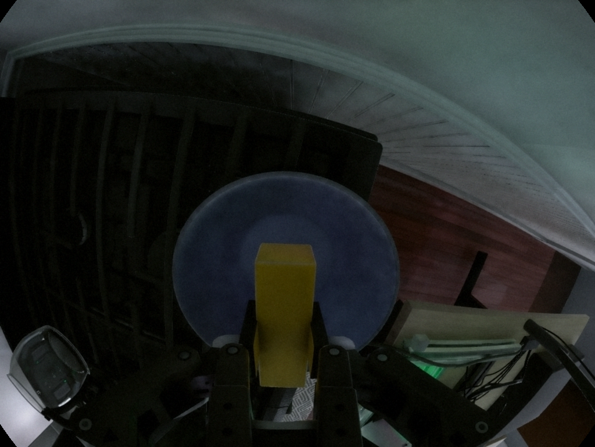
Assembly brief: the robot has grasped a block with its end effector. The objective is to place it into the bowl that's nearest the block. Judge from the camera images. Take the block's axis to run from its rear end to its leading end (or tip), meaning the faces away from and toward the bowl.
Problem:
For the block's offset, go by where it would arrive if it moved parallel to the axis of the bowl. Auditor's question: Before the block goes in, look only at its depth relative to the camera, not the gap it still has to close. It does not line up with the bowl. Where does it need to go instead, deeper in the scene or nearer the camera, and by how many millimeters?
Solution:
Deeper in the scene, 8.6 mm

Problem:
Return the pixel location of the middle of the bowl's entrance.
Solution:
[284, 295]

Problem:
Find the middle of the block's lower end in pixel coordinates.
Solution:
[284, 309]

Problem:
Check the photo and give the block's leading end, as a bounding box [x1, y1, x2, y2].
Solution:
[260, 242, 311, 358]

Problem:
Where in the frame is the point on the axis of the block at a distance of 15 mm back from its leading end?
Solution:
[283, 324]

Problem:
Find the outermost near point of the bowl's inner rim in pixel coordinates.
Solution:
[289, 175]

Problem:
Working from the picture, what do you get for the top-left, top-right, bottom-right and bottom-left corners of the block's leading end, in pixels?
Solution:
[260, 242], [311, 244], [303, 358], [263, 357]

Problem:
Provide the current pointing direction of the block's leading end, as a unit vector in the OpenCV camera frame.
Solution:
[-0.03, -0.23, 0.97]

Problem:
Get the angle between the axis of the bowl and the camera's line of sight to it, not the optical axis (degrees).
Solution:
31

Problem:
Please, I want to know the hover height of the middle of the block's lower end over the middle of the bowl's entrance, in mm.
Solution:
29.8

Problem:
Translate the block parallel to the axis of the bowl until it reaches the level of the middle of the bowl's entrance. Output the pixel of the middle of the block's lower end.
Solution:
[285, 284]

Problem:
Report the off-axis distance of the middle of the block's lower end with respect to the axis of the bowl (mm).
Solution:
8.6
